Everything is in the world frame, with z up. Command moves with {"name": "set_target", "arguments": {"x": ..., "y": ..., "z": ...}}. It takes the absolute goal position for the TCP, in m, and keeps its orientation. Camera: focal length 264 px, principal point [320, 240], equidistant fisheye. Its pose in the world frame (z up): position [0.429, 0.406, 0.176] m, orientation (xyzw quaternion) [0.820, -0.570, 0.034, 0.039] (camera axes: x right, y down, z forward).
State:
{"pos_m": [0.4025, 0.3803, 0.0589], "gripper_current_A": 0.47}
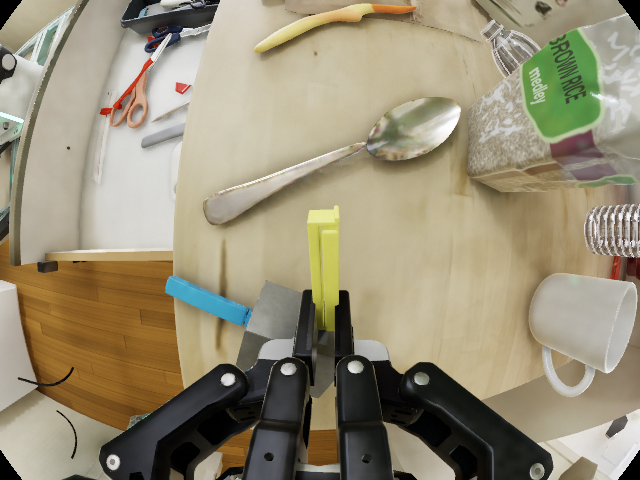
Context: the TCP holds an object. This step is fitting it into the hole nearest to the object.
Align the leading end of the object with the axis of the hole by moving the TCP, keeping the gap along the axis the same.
{"name": "set_target", "arguments": {"x": 0.4033, "y": 0.3820, "z": 0.0575}}
